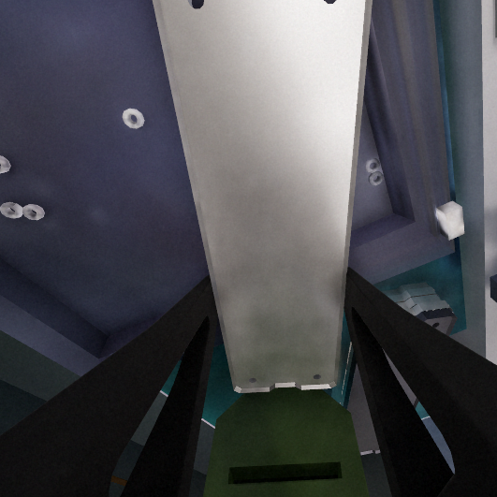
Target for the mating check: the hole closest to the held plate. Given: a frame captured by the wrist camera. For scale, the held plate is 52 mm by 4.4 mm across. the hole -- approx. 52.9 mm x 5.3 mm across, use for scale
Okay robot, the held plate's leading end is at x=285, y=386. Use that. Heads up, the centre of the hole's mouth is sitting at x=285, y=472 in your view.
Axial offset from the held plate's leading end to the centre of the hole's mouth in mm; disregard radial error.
Can't tell exactly when looking along the axis: about 10 to 28 mm. A look from the side would settle it.
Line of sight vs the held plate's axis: 27.9°
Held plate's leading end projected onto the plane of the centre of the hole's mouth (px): x=286, y=408
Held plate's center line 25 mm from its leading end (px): x=283, y=354
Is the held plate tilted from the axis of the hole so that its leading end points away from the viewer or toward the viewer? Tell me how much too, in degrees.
Toward, 2.8°
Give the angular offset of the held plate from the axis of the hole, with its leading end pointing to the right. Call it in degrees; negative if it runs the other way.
0.3
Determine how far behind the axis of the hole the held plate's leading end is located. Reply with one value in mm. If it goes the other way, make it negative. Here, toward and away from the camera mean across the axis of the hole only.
24
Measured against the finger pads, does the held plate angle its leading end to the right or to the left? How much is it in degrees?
Left, 0.5°
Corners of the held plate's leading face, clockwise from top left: x=238, y=383, x=333, y=379, x=335, y=388, x=236, y=393
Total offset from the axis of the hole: 24 mm
